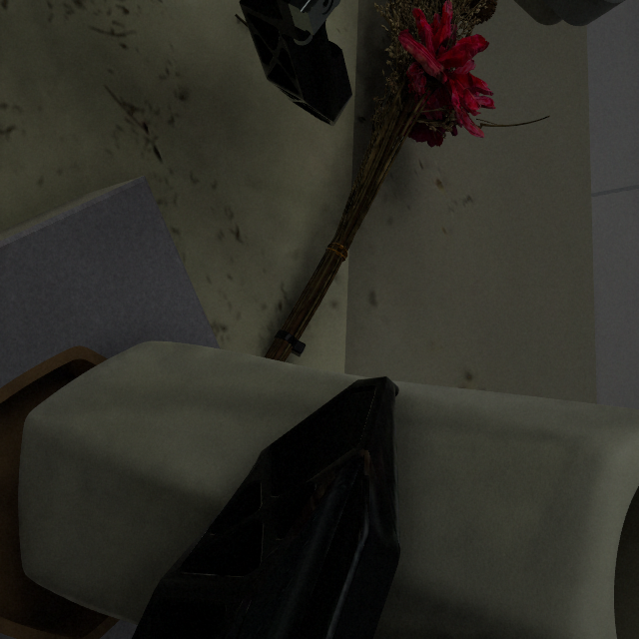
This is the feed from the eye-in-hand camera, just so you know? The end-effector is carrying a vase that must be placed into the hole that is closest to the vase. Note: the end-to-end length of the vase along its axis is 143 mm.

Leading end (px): (143, 479)
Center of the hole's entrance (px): (80, 495)
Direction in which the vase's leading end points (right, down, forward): [-0.66, 0.07, 0.75]
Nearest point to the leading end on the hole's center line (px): (123, 500)
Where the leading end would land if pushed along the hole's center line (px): (101, 476)
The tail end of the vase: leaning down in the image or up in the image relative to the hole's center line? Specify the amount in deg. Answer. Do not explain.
Down, 3 deg
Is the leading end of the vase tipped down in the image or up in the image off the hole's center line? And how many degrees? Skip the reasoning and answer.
Up, 3 deg
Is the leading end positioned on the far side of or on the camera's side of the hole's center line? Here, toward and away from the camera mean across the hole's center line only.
Far side
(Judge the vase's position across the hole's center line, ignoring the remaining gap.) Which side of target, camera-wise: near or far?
Far.
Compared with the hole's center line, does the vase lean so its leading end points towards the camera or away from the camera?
Away
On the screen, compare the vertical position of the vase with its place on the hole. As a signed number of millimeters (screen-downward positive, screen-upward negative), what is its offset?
-6 mm
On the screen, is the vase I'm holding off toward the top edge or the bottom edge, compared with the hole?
top
